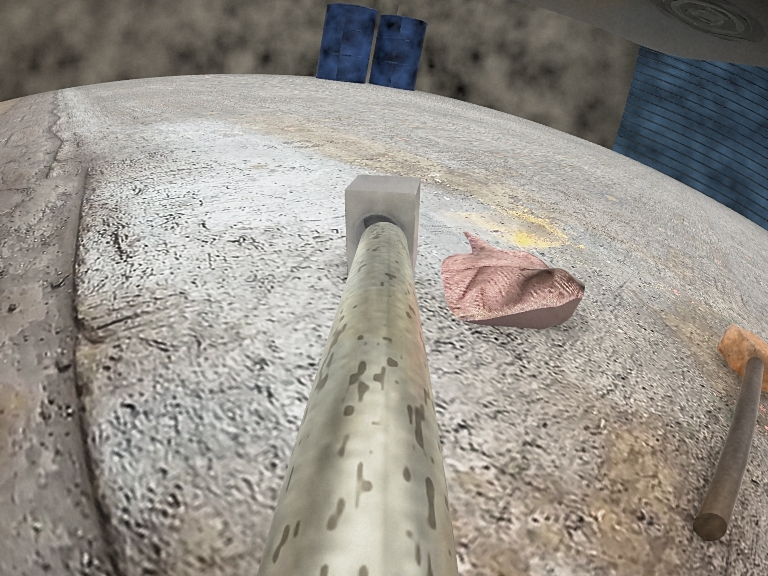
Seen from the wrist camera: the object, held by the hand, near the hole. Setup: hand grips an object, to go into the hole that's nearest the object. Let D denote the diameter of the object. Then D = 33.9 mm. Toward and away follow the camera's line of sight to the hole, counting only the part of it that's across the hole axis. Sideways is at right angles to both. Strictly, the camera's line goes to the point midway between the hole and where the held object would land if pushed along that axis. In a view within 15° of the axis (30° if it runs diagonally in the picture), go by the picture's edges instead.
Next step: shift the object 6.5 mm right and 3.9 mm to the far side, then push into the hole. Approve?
Not yet. That move goes the wrong way. Tilt the object's rear end 4° left and 13° to the far side, pivoting on its leading end. Shift the object 6.5 mm left and 3.9 mm to the far side. Then slide it straight in.
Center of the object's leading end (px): (383, 245)
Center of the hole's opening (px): (377, 236)
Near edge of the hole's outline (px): (385, 216)
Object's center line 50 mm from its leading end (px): (381, 265)
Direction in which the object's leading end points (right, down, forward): [0.02, -0.34, 0.94]
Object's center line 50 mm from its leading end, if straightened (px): (370, 278)
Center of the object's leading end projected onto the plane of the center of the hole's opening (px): (387, 235)
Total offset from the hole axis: 7.6 mm
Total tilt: 13°
